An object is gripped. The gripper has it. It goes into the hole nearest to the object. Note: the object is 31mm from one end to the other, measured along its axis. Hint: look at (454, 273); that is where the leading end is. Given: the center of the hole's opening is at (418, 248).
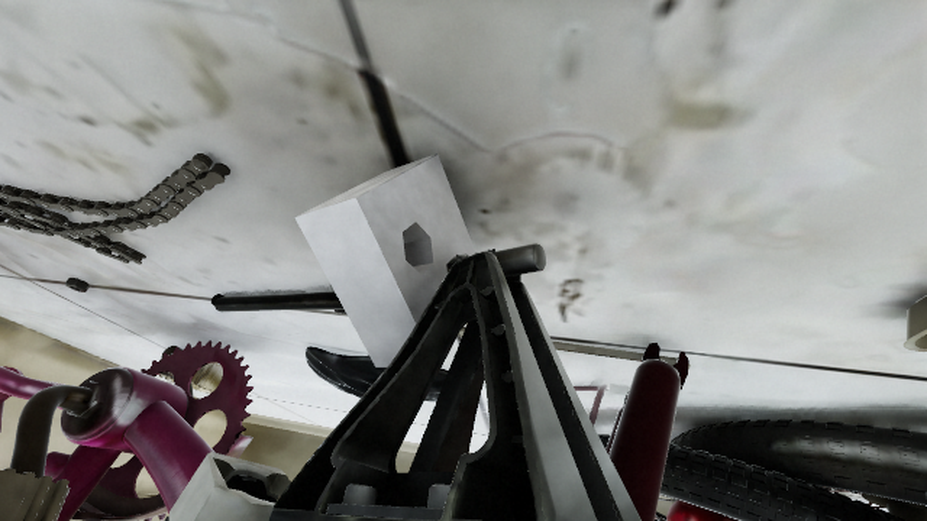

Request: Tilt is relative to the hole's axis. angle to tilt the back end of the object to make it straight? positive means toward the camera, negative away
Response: -4°
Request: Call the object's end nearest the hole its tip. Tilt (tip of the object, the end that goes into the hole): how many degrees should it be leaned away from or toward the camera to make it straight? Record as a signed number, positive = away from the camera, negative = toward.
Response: -4°
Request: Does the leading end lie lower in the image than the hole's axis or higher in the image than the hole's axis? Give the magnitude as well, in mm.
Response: Lower, 10.2 mm
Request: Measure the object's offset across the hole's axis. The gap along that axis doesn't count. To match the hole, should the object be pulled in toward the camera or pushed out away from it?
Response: Pulled in
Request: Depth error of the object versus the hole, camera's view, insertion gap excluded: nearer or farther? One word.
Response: farther
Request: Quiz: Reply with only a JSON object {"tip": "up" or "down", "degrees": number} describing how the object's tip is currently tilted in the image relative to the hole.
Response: {"tip": "down", "degrees": 2}
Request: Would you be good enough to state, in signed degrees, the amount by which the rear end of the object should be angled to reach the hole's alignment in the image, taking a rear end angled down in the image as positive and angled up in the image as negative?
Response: +2°
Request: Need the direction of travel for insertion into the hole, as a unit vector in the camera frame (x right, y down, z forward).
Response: [-0.85, 0.15, 0.51]
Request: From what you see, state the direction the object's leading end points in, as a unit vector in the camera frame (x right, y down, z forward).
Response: [-0.80, 0.17, 0.57]
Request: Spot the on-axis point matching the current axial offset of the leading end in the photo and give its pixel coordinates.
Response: (436, 244)
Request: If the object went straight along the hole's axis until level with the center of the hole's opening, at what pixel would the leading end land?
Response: (437, 275)
